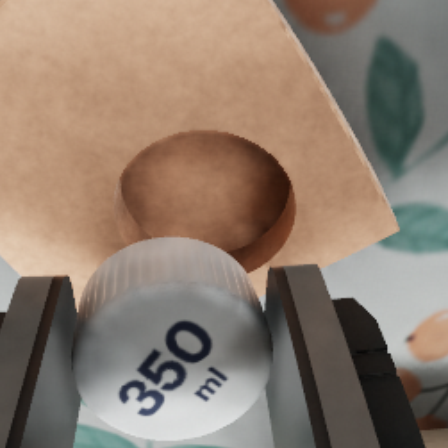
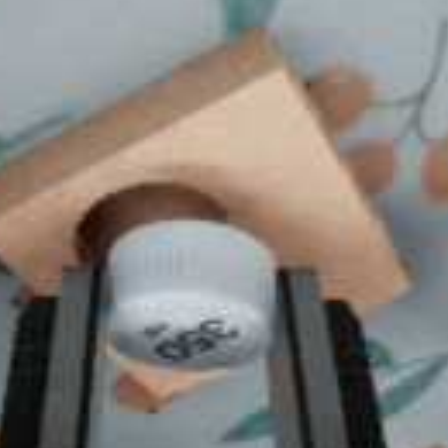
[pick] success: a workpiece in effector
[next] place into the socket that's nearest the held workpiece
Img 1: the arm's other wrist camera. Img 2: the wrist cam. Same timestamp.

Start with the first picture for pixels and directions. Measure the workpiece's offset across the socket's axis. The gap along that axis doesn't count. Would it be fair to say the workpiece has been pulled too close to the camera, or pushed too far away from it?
pushed

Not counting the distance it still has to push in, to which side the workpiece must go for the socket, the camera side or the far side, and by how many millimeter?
To the camera side, 10.3 mm.

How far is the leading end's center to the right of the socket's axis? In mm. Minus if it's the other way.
-4.7

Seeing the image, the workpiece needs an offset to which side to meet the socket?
The right

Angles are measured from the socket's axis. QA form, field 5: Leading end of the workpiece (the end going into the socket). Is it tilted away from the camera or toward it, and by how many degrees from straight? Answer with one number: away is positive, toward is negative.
13°

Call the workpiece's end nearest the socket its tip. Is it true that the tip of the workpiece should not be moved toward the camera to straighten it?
No

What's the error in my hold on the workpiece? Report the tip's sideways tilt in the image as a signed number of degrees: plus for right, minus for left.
-7°

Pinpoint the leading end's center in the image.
(168, 317)

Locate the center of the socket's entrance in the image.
(204, 213)

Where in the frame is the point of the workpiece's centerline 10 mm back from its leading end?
(172, 354)

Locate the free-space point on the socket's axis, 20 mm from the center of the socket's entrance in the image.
(201, 291)

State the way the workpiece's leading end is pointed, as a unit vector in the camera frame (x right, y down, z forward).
[0.04, -0.38, 0.93]

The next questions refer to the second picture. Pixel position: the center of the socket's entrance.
(153, 243)

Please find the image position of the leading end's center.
(191, 266)

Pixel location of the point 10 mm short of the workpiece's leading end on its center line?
(188, 315)

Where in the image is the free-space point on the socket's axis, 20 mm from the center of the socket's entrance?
(161, 320)

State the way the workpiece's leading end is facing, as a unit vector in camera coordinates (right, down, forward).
[0.07, -0.75, 0.65]

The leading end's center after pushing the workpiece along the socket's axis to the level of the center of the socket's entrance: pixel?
(183, 206)

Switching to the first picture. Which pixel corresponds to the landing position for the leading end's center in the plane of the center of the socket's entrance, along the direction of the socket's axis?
(175, 256)

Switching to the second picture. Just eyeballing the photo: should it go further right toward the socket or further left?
It should go further left.
